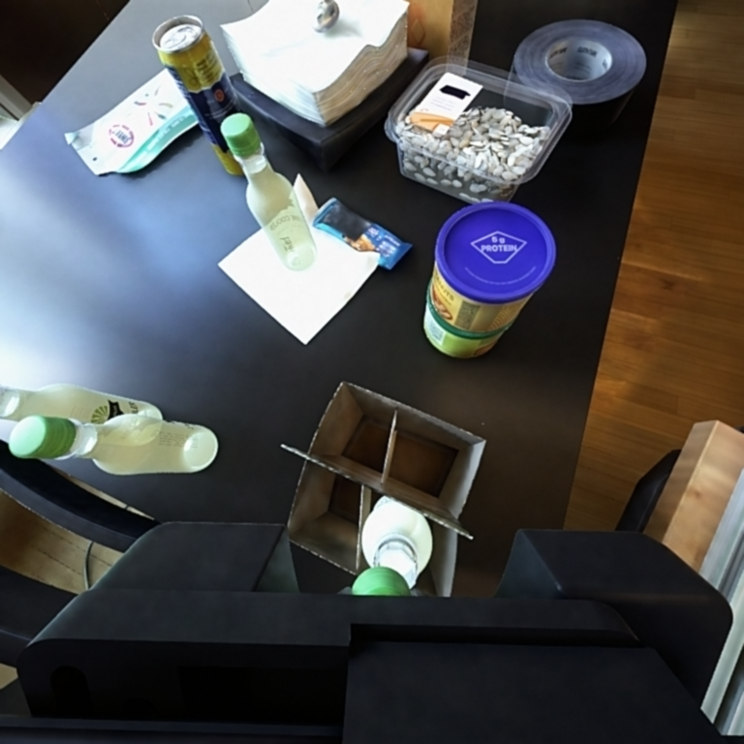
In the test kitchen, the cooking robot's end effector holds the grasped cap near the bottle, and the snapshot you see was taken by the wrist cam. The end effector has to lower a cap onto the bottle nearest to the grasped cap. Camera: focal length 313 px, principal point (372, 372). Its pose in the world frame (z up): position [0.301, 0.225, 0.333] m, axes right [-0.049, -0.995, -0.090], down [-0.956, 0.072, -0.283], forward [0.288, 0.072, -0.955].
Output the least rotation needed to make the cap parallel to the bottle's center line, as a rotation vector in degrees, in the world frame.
[-5, 7, 0]
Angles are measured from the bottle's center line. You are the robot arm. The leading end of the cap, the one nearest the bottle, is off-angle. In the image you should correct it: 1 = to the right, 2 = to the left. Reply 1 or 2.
1
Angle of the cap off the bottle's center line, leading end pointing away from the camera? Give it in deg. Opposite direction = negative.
-6.4
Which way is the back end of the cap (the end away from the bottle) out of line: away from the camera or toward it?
Away from the camera
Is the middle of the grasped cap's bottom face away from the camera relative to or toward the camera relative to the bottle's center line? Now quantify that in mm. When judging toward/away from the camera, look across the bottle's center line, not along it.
Away, 6 mm
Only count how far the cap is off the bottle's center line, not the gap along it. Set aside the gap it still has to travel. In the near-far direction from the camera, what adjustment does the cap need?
Move it nearer the camera.
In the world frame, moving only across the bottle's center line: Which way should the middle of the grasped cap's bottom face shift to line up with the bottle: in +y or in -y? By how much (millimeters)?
-y, 6 mm
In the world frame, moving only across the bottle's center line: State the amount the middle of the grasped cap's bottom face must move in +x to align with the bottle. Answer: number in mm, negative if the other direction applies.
+5
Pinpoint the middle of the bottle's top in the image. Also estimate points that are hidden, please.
(394, 572)
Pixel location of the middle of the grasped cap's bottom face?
(381, 599)
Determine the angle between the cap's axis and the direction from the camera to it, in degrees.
26.7°
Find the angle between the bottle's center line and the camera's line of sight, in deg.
16.2°
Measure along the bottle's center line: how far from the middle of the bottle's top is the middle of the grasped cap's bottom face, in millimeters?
17 mm
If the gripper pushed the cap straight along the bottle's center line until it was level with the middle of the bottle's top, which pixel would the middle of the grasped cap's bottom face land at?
(383, 583)
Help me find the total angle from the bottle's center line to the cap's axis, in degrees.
9.2°
